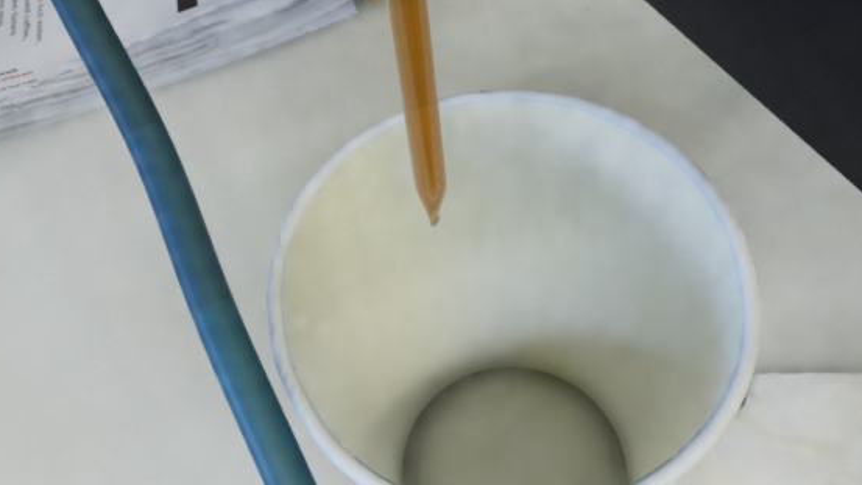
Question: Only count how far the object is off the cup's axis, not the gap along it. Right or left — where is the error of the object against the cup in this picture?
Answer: Left

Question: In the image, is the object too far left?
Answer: Yes

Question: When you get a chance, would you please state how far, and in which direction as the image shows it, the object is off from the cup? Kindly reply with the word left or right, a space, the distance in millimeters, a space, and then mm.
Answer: left 11.0 mm

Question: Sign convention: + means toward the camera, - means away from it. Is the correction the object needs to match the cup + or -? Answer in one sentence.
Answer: The correction is +.

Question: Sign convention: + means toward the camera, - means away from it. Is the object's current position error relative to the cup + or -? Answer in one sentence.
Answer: The error is -.

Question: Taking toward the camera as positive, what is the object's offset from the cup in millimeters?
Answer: -8.3 mm

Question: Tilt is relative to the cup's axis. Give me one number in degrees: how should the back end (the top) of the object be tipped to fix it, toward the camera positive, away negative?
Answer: +2.0°

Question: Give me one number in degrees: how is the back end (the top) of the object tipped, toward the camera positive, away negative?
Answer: -2.0°

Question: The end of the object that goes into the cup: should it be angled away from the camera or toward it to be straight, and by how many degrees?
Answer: Away from the camera, 2.0°
